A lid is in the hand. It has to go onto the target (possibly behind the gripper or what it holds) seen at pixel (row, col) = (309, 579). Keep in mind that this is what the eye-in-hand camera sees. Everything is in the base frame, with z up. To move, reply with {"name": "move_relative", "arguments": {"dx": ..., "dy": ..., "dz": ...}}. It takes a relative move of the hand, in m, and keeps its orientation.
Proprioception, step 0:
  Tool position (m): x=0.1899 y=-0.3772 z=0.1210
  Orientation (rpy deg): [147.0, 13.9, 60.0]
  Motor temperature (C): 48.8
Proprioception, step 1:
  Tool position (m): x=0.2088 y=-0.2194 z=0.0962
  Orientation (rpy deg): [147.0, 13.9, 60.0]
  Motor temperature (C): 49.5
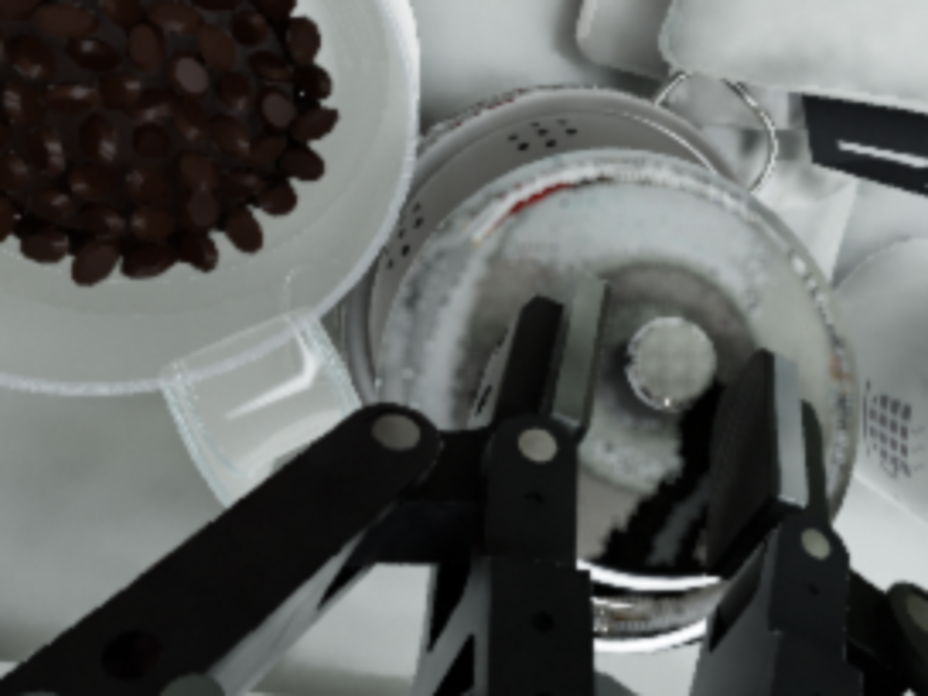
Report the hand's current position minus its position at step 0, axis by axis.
x=0.0189 y=0.1578 z=-0.0248

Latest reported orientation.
[147.0, 13.9, 60.0]
